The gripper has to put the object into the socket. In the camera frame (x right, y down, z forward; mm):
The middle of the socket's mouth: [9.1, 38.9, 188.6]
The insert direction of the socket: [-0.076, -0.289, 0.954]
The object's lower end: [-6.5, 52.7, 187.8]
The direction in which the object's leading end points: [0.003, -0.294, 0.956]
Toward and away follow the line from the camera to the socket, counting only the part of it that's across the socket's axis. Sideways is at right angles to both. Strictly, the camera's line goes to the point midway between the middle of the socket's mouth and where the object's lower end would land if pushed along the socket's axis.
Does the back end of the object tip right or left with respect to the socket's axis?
Left
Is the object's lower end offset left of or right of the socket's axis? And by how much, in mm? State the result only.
17.6 mm left
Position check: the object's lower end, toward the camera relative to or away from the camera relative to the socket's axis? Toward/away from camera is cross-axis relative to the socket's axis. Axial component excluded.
Away
